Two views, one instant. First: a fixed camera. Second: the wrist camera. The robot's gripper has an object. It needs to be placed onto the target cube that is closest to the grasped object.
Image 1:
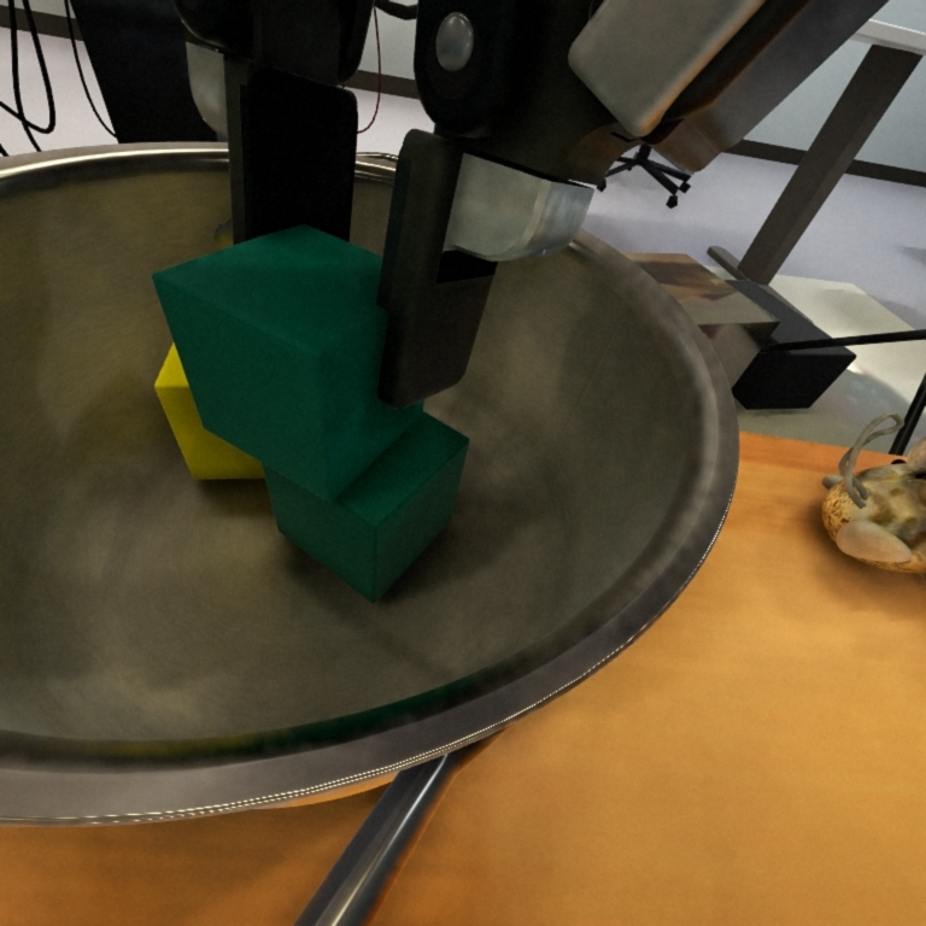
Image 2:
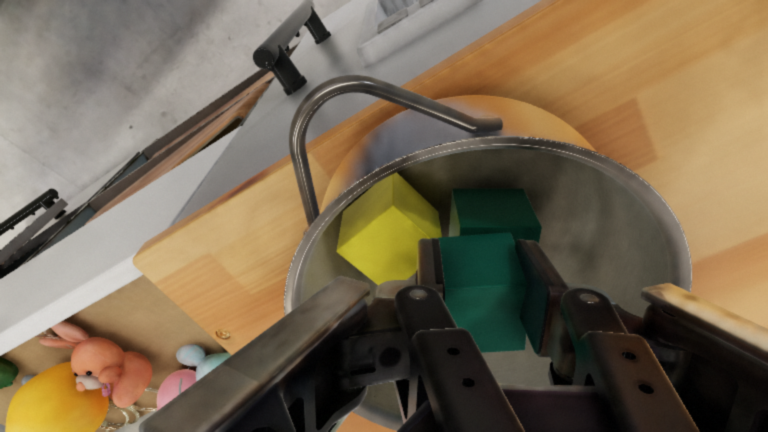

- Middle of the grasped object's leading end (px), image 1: x=320, y=421
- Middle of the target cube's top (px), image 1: x=369, y=439
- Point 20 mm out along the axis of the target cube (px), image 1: x=369, y=353
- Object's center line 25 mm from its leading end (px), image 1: x=310, y=302
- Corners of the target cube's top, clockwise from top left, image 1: x=253, y=442, x=364, y=373, x=472, y=437, x=375, y=529
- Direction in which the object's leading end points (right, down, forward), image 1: [-0.16, 0.68, 0.72]
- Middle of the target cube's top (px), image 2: x=496, y=259
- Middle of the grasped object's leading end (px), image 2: x=470, y=266
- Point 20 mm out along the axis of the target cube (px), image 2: x=507, y=295
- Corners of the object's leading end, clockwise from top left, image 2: x=429, y=237, x=511, y=231, x=508, y=294, x=433, y=299
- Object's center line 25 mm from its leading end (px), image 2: x=480, y=312
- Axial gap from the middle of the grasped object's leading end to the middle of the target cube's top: 1 mm
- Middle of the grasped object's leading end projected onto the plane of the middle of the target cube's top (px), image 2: x=469, y=265
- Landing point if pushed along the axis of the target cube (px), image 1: x=321, y=423

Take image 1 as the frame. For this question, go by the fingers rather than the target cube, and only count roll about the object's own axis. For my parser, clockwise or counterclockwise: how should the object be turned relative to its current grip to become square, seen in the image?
clockwise

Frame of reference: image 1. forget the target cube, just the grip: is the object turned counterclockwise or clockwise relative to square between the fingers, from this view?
counterclockwise

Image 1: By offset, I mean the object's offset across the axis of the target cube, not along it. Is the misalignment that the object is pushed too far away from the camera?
Yes

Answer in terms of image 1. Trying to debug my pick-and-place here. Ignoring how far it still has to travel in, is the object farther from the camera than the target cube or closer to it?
Farther

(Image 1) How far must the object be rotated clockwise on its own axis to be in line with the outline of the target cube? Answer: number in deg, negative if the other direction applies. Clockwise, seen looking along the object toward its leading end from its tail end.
+5
